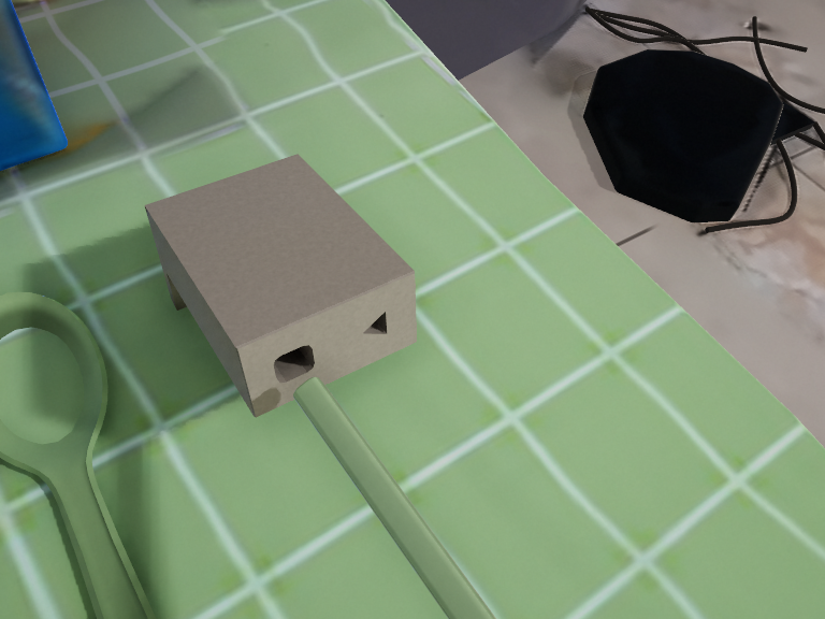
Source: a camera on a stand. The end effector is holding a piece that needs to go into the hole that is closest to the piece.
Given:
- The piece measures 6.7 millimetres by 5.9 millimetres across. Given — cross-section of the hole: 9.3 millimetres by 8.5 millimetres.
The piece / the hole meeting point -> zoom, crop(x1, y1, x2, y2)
crop(200, 270, 410, 480)
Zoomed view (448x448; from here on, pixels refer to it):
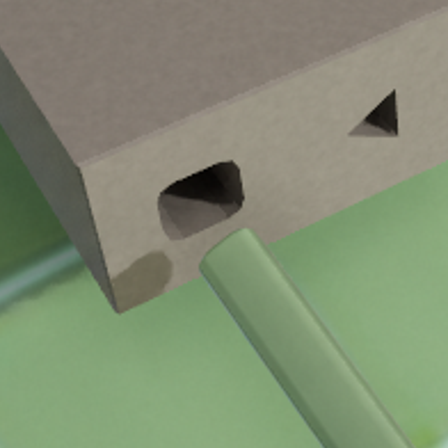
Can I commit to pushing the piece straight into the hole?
No. Turn the piece 21° clockwise, as seen from its back end. Then slide it straight in.
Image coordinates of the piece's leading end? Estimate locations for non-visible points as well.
(229, 252)
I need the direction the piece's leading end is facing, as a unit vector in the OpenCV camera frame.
[-0.54, -0.56, 0.63]
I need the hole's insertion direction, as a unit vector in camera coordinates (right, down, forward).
[-0.53, -0.57, 0.62]
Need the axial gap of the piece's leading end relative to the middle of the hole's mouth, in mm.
7.8
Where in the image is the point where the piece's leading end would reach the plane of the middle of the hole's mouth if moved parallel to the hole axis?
(195, 204)
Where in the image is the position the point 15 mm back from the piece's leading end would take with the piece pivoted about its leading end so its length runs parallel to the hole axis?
(300, 354)
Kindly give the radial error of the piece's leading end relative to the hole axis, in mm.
0.7
